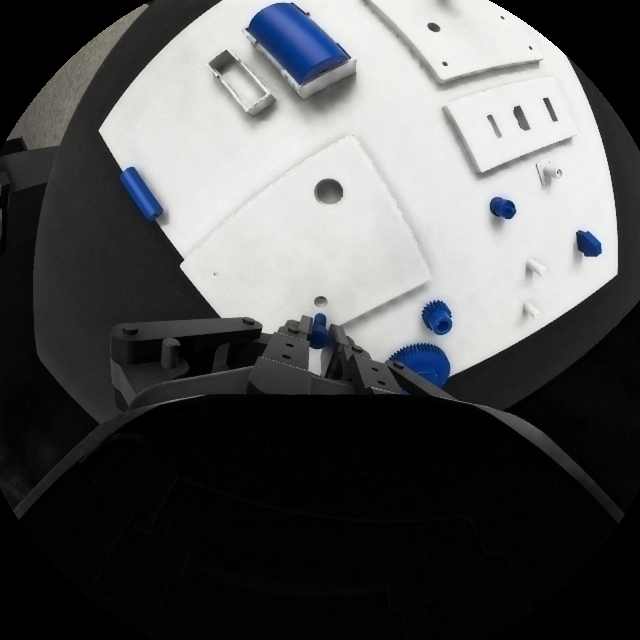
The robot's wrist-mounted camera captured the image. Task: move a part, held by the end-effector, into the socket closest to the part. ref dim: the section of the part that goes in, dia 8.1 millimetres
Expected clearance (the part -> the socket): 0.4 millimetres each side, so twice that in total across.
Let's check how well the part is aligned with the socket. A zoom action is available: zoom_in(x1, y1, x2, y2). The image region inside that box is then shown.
zoom_in(290, 260, 390, 360)
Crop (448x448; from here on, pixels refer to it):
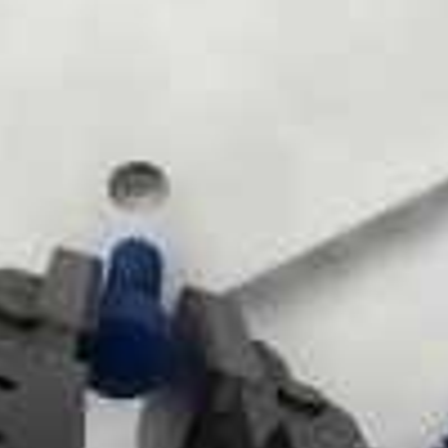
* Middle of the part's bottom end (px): [136, 261]
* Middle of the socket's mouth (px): [138, 189]
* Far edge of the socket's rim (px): [133, 214]
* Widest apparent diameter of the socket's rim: 59 px
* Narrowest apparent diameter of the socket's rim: 52 px
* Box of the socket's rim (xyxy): [109, 162, 167, 215]
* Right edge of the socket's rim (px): [167, 194]
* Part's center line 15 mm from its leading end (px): [128, 311]
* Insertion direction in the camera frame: [0.09, -0.52, 0.85]
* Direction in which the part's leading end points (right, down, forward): [0.08, -0.46, 0.89]
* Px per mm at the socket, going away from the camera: 5.8
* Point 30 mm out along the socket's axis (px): [118, 295]
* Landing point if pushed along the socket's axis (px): [141, 233]
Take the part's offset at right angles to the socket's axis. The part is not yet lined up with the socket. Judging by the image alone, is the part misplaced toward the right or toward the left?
Toward the right
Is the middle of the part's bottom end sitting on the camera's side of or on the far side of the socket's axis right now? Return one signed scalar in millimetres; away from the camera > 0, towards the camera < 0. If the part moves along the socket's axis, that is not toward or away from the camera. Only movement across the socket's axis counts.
7.5
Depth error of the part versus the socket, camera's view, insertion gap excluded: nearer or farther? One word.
farther
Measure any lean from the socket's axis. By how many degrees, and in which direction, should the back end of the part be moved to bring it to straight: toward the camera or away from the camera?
4°, away from the camera
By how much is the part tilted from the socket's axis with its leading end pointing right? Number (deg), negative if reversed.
0
